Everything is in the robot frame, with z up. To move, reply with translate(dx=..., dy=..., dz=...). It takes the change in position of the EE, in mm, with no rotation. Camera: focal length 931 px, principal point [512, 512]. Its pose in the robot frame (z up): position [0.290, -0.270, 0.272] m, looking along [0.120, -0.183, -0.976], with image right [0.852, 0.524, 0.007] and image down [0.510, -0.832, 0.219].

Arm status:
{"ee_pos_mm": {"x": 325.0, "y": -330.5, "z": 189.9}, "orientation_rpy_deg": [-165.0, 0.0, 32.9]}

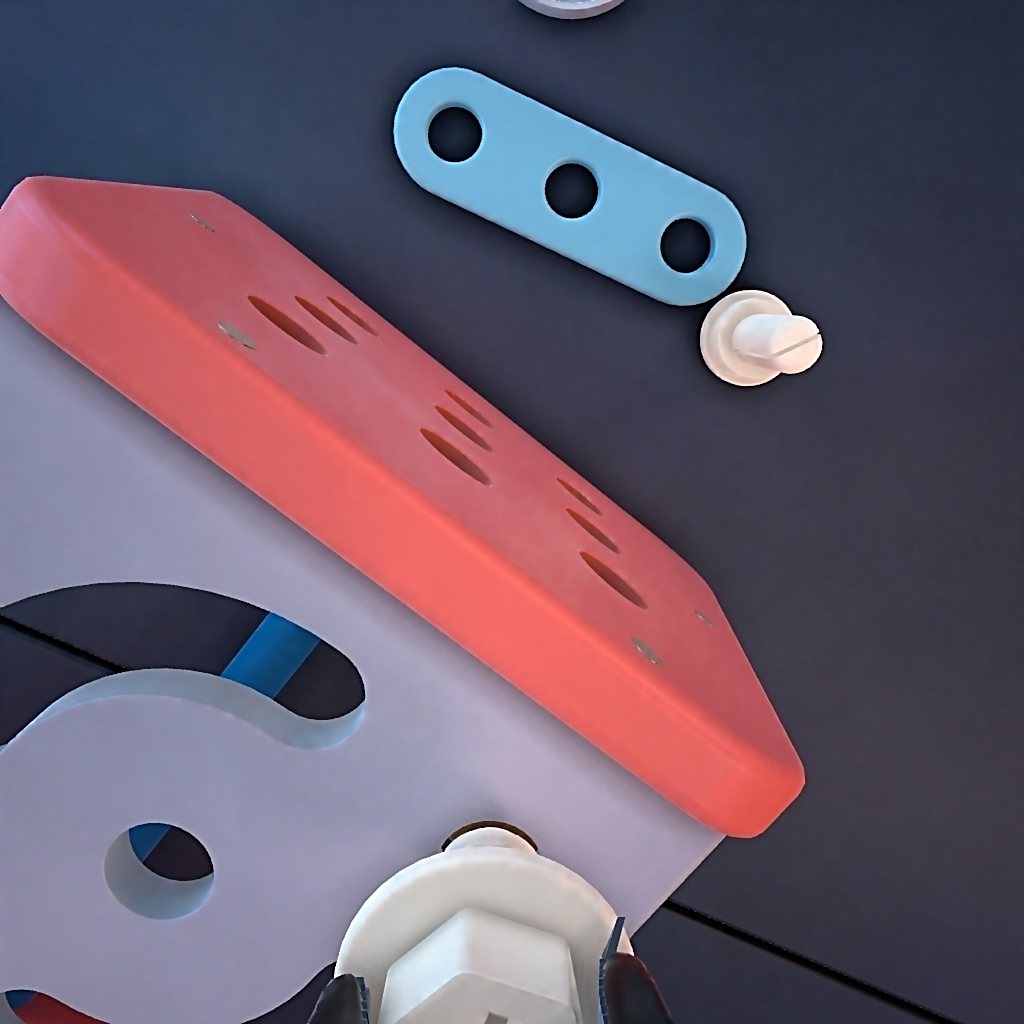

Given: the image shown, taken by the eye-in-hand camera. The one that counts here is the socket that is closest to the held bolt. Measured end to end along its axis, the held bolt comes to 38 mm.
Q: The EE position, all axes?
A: {"x": 325.0, "y": -330.5, "z": 189.9}
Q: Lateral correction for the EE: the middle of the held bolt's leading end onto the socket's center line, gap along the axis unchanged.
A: translate(dx=2.2, dy=-3.4, dz=0.0)
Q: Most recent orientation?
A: [-165.0, 0.0, 32.9]
